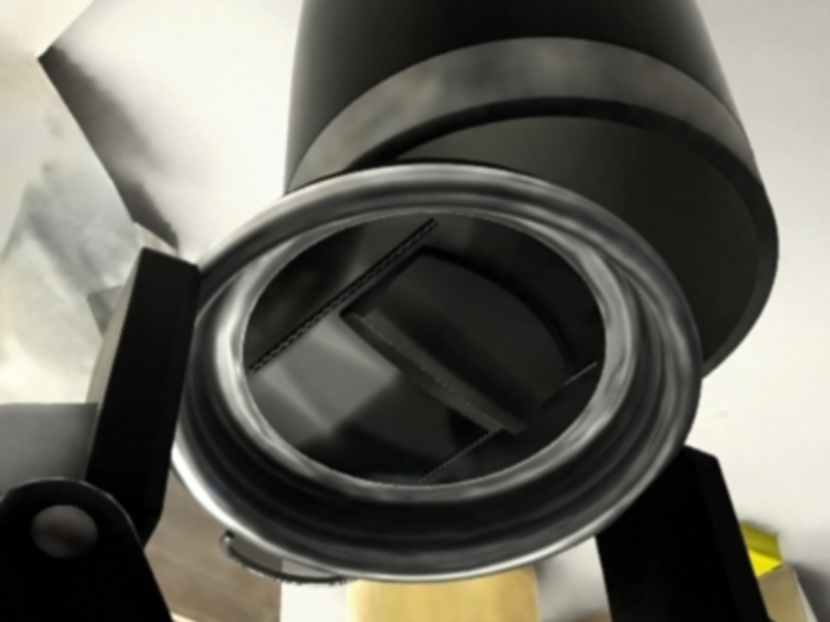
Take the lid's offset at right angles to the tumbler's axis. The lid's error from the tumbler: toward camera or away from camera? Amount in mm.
Toward camera, 1.5 mm.
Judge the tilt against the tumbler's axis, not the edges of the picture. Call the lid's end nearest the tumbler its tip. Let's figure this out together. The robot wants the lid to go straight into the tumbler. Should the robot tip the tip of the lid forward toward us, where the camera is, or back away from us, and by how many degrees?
Forward toward us, 9 degrees.
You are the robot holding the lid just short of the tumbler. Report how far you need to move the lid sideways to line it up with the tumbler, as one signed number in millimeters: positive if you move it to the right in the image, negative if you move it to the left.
+15.1 mm
